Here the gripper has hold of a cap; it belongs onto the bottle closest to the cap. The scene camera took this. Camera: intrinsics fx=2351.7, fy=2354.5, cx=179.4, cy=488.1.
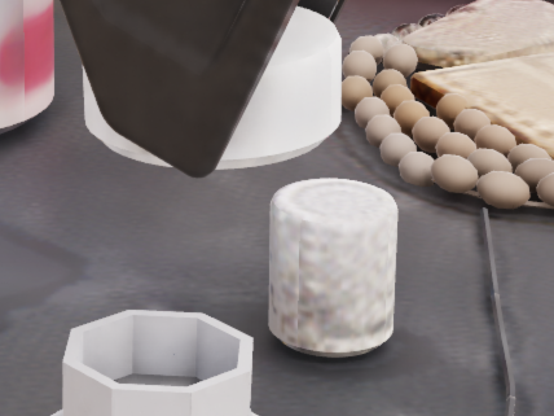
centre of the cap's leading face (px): (213, 130)
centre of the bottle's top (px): (159, 349)
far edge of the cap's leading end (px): (213, 90)
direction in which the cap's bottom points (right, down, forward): [0.02, 0.88, 0.47]
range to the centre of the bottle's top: 26.0 cm
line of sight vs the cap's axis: 71 degrees
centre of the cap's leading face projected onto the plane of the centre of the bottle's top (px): (207, 338)
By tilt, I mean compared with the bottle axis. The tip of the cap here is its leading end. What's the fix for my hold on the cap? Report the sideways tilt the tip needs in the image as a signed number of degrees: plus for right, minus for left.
-2°
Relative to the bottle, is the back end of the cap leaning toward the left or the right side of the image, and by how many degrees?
Toward the left side, 2 degrees
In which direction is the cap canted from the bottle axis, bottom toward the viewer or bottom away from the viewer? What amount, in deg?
toward, 1 degree
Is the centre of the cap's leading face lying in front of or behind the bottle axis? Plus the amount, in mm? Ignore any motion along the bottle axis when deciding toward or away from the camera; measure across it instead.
behind, 3 mm
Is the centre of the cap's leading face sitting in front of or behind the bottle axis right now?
behind
